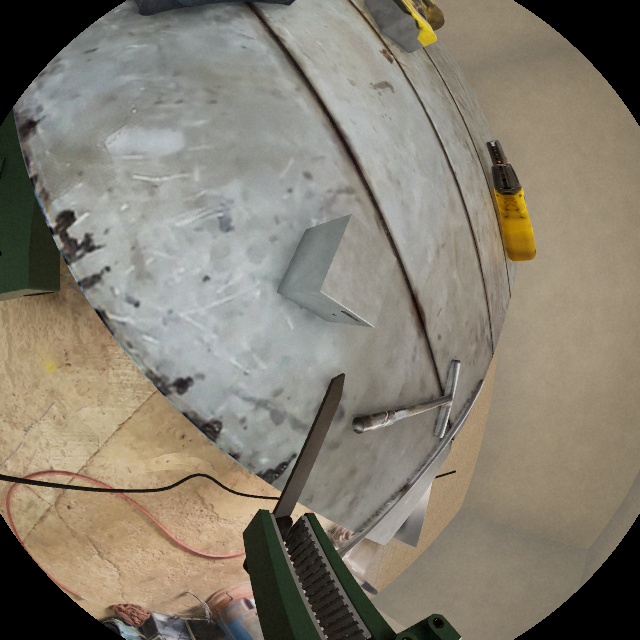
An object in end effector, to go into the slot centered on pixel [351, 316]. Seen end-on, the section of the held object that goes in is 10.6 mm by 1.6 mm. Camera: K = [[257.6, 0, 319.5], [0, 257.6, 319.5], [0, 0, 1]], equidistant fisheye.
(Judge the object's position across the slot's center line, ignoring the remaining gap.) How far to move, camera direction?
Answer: 8.3 mm away from the camera.

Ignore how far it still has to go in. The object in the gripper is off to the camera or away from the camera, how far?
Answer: To the camera, 8.3 mm.

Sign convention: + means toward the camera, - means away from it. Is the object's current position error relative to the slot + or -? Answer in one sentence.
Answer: The error is +.

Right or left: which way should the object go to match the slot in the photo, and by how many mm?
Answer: Left, 5.5 mm

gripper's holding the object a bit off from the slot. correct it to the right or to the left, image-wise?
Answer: to the left

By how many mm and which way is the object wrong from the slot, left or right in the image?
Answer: 5.5 mm right
